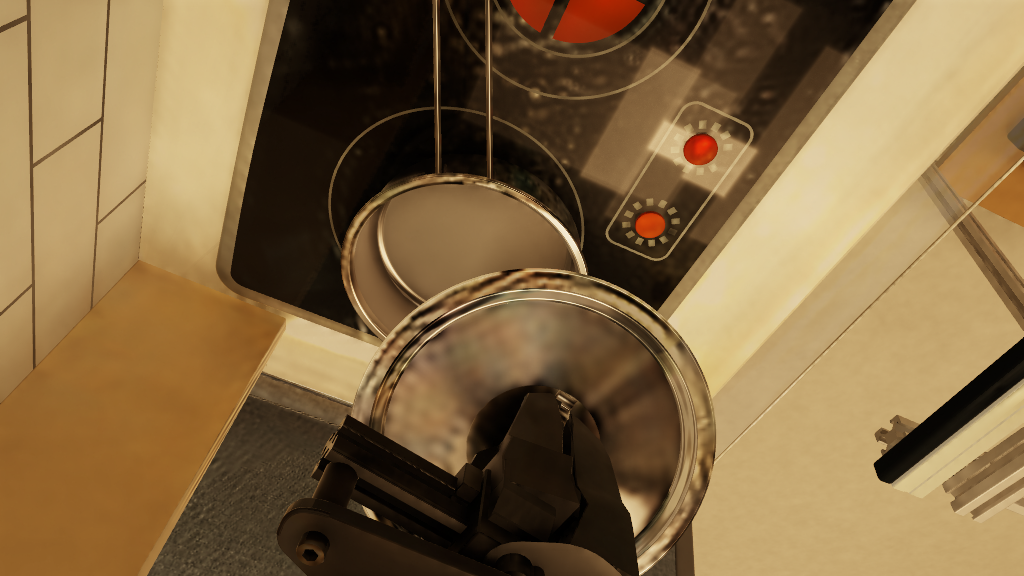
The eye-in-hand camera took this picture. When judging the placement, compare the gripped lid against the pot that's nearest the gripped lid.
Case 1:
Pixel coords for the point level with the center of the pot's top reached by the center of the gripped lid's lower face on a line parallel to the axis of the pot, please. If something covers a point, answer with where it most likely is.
[554, 260]
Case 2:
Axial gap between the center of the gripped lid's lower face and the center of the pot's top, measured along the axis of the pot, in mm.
88.0 mm
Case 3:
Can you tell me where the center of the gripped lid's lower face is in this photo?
[532, 444]
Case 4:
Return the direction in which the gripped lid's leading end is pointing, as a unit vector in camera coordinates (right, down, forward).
[-0.02, -0.21, 0.98]
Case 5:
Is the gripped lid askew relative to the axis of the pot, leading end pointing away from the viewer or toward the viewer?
away
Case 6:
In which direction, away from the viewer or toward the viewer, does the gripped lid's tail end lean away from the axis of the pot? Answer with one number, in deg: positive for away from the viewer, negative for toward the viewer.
-26
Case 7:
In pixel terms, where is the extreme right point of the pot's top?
[586, 311]
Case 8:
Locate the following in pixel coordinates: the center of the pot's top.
[463, 286]
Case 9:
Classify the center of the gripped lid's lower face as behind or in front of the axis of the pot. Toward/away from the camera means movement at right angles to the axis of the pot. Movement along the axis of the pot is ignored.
in front
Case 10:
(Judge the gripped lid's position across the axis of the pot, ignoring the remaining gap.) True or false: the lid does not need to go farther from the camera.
False
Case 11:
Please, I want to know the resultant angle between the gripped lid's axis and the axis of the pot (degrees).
26°
